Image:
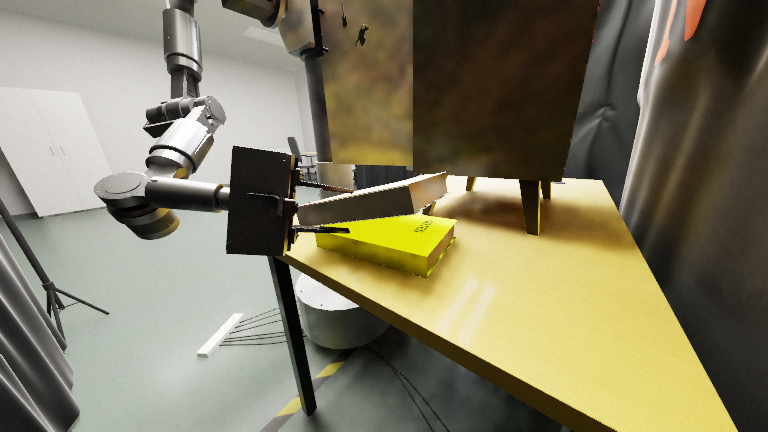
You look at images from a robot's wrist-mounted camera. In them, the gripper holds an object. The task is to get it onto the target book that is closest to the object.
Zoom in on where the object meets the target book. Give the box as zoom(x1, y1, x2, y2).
zoom(280, 120, 580, 420)
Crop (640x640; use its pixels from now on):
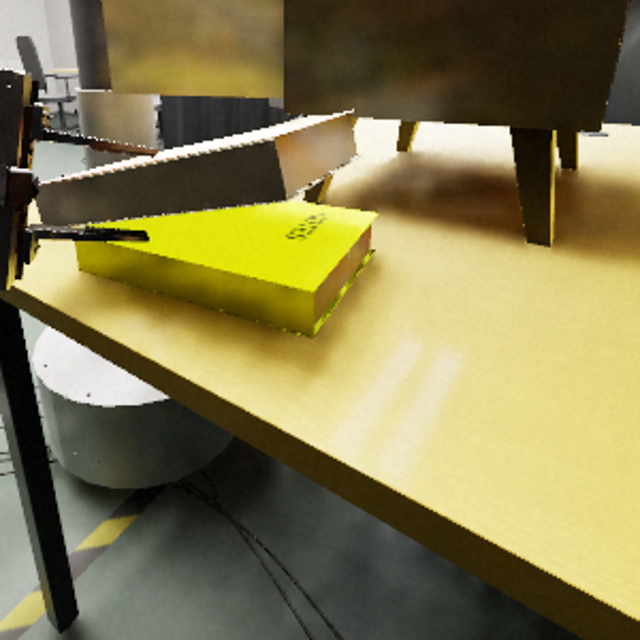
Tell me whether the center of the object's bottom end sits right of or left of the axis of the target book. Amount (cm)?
Left, 2.03 cm
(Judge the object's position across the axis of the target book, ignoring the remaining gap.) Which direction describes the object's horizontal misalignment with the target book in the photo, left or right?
Left
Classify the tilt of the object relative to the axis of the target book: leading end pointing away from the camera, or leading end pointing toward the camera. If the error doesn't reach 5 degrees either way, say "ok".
Toward
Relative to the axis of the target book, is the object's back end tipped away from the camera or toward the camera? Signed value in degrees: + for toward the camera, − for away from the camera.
-9
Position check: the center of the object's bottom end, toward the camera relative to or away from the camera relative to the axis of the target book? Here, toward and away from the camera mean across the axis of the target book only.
Toward
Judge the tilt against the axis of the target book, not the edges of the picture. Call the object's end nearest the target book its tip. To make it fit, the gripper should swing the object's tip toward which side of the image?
Left
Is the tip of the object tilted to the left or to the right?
The tip is tilted to the right.
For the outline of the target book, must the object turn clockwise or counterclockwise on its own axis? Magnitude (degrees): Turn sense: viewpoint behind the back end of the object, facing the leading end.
0 degrees
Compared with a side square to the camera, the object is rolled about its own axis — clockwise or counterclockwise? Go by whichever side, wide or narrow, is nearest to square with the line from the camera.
Clockwise
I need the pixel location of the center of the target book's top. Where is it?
(228, 222)
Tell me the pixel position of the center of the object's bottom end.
(204, 192)
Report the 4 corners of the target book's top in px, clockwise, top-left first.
(72, 232), (180, 185), (378, 213), (314, 289)
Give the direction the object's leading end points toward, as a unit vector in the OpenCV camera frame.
[0.22, 0.96, 0.16]
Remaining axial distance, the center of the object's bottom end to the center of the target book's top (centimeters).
3.82 cm
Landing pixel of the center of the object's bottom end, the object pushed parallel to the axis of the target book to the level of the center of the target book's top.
(207, 232)
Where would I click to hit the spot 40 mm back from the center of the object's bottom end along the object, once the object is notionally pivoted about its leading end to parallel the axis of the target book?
(202, 148)
